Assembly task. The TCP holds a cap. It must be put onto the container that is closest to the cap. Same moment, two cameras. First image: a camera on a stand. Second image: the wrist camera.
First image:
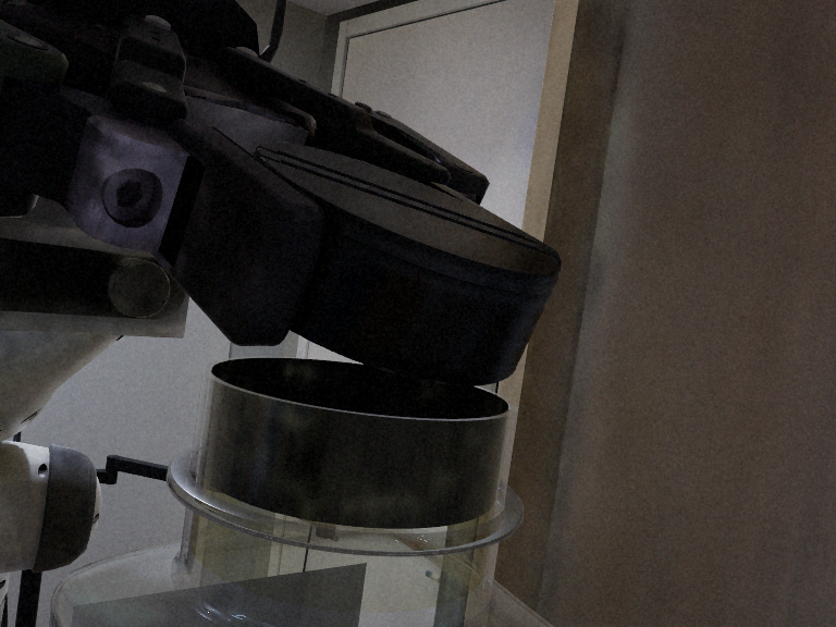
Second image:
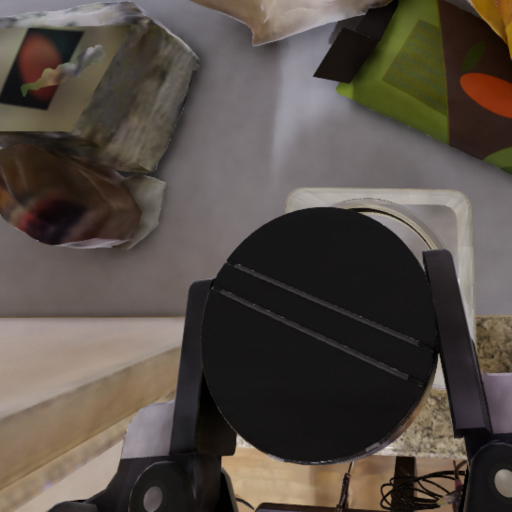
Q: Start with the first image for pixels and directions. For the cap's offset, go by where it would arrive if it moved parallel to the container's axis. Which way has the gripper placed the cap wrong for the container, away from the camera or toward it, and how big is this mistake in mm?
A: Away from the camera, 12.2 mm.

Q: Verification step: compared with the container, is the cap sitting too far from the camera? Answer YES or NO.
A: YES

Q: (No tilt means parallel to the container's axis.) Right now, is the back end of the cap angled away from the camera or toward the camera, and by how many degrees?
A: Toward the camera, 15 degrees

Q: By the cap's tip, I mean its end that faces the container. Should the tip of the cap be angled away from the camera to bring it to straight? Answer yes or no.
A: no

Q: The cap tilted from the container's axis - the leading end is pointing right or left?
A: Left
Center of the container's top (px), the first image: [362, 383]
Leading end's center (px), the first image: [372, 305]
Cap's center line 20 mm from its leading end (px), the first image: [413, 202]
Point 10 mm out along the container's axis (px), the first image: [371, 323]
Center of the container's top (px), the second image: [360, 290]
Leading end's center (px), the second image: [329, 333]
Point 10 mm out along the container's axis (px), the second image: [356, 293]
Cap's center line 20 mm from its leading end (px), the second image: [312, 315]
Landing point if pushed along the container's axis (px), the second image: [337, 326]
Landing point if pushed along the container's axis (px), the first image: [363, 372]

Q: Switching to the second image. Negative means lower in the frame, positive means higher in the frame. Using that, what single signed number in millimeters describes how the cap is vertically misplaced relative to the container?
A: -10.0 mm

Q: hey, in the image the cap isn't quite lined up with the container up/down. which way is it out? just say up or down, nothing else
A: down
